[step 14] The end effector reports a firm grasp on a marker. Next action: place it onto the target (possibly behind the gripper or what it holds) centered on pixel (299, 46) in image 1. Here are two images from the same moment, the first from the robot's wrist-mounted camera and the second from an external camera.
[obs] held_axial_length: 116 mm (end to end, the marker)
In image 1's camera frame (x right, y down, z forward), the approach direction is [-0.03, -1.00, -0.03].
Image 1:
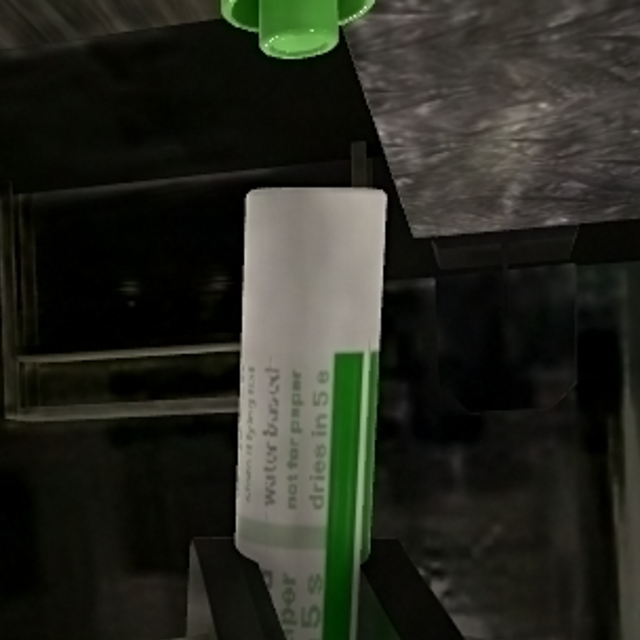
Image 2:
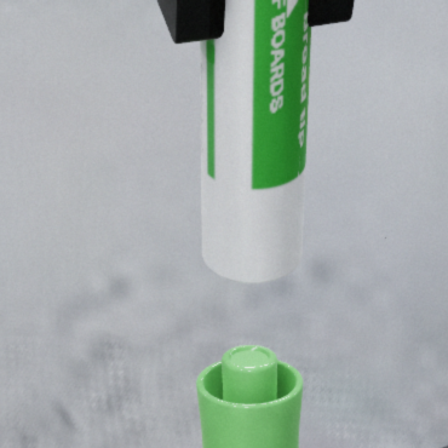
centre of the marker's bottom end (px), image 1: (316, 190)
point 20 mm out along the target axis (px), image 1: (303, 210)
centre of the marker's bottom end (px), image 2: (251, 256)
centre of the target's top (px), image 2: (249, 356)
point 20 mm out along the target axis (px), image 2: (248, 250)
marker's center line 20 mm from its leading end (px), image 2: (253, 155)
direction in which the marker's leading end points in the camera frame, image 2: [-0.02, 0.75, 0.67]
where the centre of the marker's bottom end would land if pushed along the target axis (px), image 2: (253, 350)
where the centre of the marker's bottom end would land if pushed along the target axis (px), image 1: (311, 41)

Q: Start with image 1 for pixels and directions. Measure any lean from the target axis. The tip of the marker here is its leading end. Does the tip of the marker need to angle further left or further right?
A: Further left

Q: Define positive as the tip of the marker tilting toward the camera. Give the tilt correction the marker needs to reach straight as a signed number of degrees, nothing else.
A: -10.3

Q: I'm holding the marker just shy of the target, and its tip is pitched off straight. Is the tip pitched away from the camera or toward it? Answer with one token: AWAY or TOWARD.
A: TOWARD

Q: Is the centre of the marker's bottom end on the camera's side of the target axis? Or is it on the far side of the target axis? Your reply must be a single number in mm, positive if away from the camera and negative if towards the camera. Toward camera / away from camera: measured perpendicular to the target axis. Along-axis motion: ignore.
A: -1.7

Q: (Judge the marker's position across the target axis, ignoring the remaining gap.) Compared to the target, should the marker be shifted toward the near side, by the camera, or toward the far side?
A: Toward the far side, 1.7 mm.

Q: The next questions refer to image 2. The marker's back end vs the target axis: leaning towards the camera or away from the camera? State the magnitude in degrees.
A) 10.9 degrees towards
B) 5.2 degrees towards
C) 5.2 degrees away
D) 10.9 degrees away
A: A

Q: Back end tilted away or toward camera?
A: toward
